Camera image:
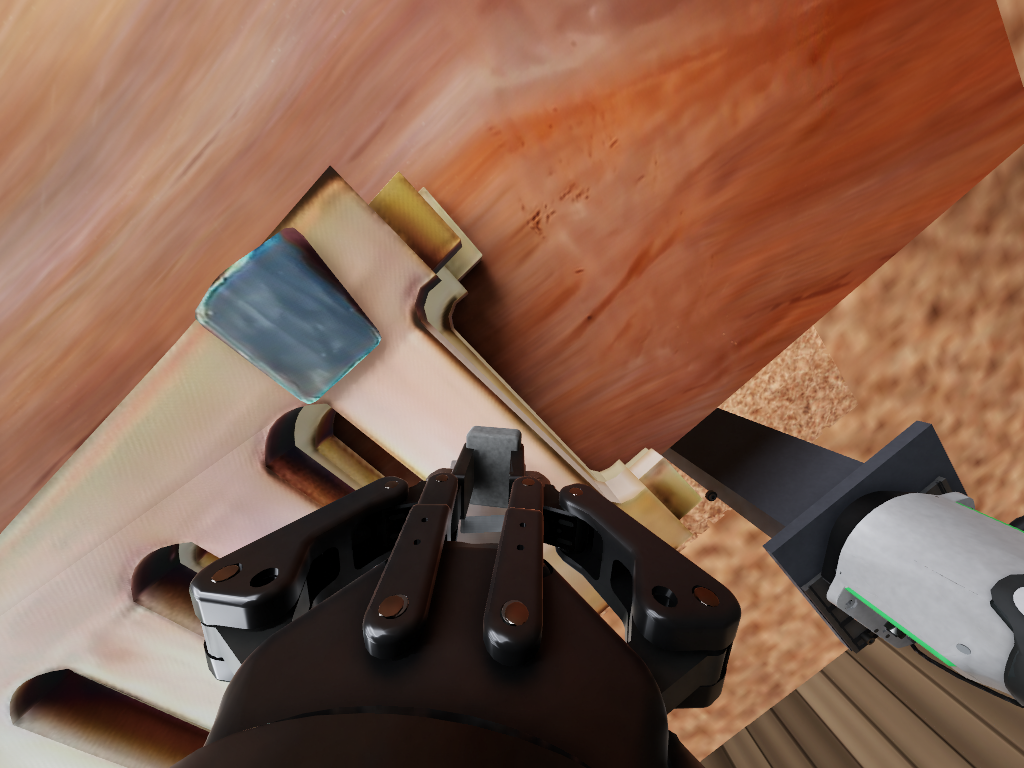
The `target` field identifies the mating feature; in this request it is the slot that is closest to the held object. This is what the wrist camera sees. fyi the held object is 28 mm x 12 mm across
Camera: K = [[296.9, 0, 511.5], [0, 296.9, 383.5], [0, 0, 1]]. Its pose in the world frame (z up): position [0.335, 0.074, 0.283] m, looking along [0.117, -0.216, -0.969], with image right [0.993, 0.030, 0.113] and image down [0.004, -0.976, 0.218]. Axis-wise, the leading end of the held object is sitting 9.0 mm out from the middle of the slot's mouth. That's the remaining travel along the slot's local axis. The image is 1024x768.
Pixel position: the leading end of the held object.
(492, 501)
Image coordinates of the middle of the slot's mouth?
(488, 523)
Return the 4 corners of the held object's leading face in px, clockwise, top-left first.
(471, 492), (518, 497), (515, 510), (466, 505)
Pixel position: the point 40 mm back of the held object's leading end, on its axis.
(494, 434)
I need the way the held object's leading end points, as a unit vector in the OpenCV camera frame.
[-0.03, 0.97, 0.23]
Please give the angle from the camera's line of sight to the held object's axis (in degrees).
55°
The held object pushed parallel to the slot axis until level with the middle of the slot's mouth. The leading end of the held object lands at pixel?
(492, 515)
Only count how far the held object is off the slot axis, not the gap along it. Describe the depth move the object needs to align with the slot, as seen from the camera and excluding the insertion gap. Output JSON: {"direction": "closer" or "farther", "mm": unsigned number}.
{"direction": "closer", "mm": 6.6}
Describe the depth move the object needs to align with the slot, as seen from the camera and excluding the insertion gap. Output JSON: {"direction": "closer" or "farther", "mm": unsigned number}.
{"direction": "closer", "mm": 6.6}
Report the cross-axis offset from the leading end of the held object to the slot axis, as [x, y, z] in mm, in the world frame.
[-2.8, 0.0, 6.4]
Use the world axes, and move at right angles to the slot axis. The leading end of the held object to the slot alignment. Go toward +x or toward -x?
-x
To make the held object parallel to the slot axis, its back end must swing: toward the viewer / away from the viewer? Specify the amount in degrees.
Away, 1°
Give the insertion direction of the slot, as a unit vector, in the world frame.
[0.00, -1.00, 0.00]
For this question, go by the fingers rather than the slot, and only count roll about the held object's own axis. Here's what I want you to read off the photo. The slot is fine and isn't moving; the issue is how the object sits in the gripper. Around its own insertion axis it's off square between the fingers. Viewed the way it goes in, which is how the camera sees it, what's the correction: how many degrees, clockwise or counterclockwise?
6 degrees counterclockwise
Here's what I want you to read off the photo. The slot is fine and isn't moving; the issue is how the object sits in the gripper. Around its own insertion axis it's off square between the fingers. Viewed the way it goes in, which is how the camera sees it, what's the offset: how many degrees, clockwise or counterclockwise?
6 degrees clockwise
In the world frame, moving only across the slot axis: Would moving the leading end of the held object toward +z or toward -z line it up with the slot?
+z
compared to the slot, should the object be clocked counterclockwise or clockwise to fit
counterclockwise
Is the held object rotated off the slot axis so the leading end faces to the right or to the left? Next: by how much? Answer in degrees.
0°
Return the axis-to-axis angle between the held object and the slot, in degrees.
1°
